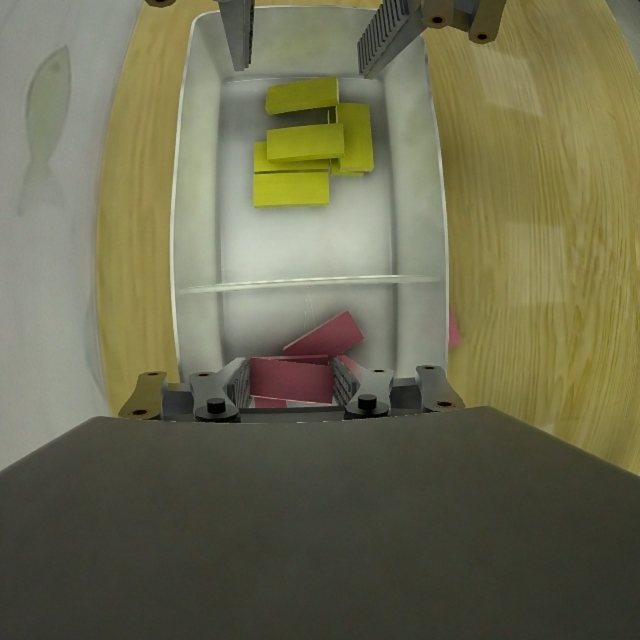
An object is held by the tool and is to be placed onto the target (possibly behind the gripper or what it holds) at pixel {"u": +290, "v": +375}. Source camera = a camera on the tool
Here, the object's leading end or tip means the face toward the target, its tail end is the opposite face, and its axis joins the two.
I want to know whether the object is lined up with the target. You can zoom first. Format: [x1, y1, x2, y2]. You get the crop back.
[180, 300, 350, 470]
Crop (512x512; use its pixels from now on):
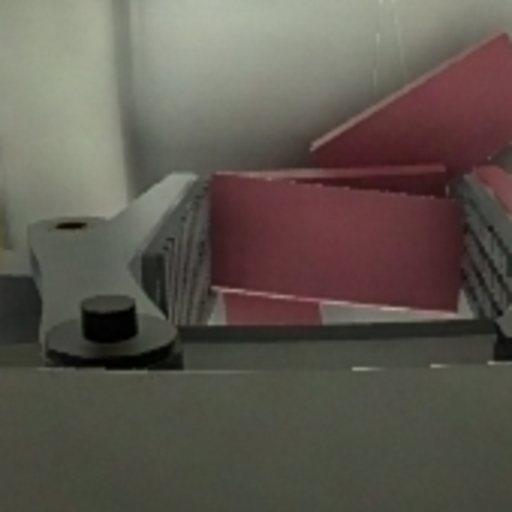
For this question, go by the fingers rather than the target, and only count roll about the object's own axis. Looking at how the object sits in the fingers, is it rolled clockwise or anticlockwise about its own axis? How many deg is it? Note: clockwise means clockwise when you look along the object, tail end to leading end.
Clockwise, 8°
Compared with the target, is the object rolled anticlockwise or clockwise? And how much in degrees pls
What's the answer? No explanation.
Clockwise, 9°
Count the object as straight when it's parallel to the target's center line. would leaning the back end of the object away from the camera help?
yes
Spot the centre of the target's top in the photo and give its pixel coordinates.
[332, 227]
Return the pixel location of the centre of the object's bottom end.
[333, 248]
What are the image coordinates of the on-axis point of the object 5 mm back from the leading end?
[333, 244]
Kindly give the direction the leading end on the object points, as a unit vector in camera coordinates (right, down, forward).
[-0.08, 0.31, 0.95]
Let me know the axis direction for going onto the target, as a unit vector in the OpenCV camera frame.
[-0.08, -0.12, 0.99]
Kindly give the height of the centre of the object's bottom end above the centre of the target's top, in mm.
13.2 mm
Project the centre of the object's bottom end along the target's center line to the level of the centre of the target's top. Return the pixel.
[334, 227]
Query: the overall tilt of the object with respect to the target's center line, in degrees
25°
